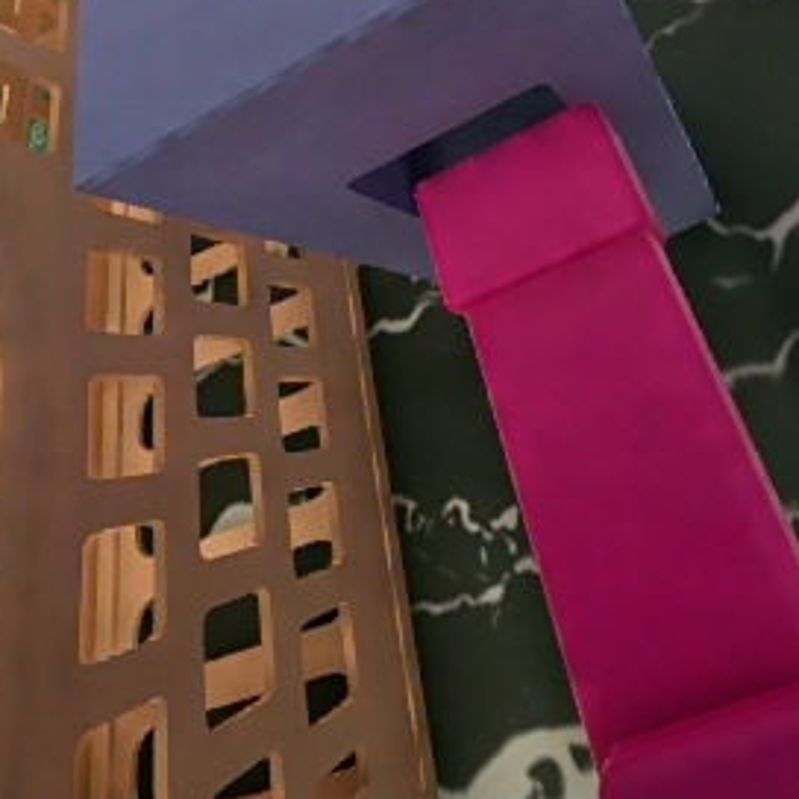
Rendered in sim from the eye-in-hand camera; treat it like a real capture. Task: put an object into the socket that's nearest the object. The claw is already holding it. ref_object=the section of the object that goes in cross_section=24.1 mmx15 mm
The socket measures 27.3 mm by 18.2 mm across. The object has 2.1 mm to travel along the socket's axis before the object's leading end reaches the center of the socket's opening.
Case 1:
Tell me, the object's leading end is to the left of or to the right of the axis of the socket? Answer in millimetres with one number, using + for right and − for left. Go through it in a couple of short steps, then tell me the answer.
Leading end at [520, 158], socket at [475, 158]
Gap along the axis ≈ 2.1 mm
Pushed straight in, it lands at [515, 144]
Its miss has a component of 42.5 px right
Scale that way ≈ 7.95 px/mm
Offset = 42.5 / 7.95 = 5.3 mm
=> 5.3
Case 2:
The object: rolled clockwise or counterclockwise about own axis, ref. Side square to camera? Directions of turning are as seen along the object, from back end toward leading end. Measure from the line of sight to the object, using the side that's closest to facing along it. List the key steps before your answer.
Across its leading end, its midline runs from [437, 198] to [606, 116]
Square to the camera, that would run from [429, 192] to [609, 125]
So it's rolled about 13° counterclockwise
=> counterclockwise
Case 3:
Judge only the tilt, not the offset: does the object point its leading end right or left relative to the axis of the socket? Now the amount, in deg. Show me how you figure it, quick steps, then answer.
Leading end at [520, 158]
50 mm back along its center line: [701, 650]
If it were straight, that would be at [700, 652]
The difference has a component of 2.0 px right
At about 11.56 px/mm, that's 2.0 / 11.56 = 0.2 mm
Its back end leans asin(0.2 / 50) = 0° that way
=> 0°
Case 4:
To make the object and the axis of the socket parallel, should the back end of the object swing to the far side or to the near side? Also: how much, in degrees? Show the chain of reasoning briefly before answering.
If it were straight, the object would be seen about 65° from end-on
It's seen about 66° from end-on
Its back end leans 66 - 65 = 1° to the far side, so its leading end points to the near side
=> 1° to the near side
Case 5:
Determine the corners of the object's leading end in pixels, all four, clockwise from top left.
[407, 183], [590, 92], [619, 136], [463, 212]
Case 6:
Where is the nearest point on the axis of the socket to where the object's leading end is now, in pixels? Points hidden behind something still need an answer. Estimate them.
[479, 172]
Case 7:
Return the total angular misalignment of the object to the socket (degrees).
0
